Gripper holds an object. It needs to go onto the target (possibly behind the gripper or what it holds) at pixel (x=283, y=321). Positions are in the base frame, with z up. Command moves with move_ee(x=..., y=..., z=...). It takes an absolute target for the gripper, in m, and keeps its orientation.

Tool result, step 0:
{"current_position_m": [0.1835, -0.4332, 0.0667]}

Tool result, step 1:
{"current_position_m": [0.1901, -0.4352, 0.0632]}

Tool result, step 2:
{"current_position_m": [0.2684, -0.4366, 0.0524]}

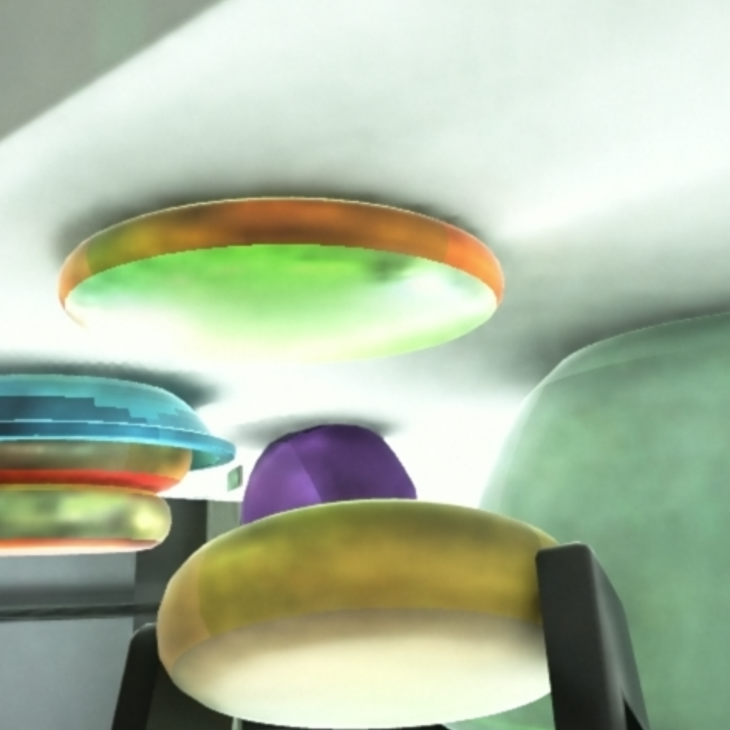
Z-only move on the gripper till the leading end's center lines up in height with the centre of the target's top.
move_ee(x=0.2684, y=-0.4366, z=0.0127)

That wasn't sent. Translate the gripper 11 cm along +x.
move_ee(x=0.3784, y=-0.4366, z=0.0524)

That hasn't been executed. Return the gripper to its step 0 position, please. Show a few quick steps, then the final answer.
Now at [0.2684, -0.4366, 0.0524]
Move by [-0.0849, 0.0034, 0.0143]
x: 0.2684 - 0.0849 = 0.1835
y: -0.4366 + 0.0034 = -0.4332
z: 0.0524 + 0.0143 = 0.0667
Final answer: move_ee(x=0.1835, y=-0.4332, z=0.0667)
